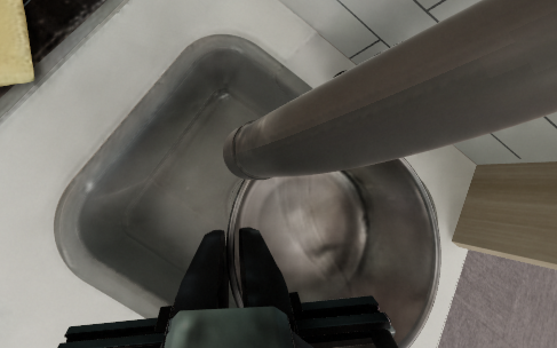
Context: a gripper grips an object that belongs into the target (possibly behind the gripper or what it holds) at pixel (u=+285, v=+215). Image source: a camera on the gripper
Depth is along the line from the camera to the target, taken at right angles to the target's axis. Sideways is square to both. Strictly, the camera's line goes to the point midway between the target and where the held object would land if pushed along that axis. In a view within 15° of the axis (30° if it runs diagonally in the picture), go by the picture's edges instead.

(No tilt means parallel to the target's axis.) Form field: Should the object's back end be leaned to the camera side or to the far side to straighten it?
The back end should be leaned 3° to the far side.
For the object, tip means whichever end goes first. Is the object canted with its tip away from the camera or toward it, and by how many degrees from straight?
Tip away from the camera, 3°
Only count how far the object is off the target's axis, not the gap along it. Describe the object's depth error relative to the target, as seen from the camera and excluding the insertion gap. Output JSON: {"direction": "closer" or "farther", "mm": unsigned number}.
{"direction": "farther", "mm": 9.6}
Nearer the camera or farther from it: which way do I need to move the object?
Nearer the camera.
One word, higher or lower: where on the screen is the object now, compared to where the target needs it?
lower
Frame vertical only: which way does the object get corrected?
Toward the top
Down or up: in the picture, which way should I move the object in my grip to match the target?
up
